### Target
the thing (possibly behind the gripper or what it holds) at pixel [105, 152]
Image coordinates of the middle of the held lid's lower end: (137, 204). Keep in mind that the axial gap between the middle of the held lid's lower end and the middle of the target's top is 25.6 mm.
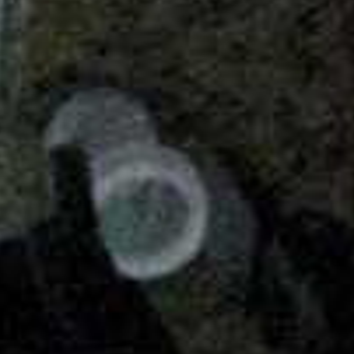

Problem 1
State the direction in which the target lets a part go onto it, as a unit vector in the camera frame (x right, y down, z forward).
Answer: [-0.13, -0.24, 0.96]
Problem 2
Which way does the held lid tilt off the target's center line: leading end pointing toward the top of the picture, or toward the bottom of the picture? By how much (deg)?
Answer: up, 6°
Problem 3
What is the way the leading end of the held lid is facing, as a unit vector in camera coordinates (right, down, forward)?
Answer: [-0.06, -0.35, 0.94]
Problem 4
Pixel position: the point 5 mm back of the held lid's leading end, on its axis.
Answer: (141, 214)
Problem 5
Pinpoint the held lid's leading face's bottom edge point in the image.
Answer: (134, 262)
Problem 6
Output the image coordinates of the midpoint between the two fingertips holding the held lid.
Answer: (140, 181)
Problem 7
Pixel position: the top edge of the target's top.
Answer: (106, 102)
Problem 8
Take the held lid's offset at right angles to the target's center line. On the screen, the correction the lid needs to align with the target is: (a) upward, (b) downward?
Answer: (a) upward
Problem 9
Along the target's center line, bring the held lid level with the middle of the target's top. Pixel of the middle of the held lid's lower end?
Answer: (114, 169)
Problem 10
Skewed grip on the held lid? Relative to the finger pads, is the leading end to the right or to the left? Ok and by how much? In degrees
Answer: 0°
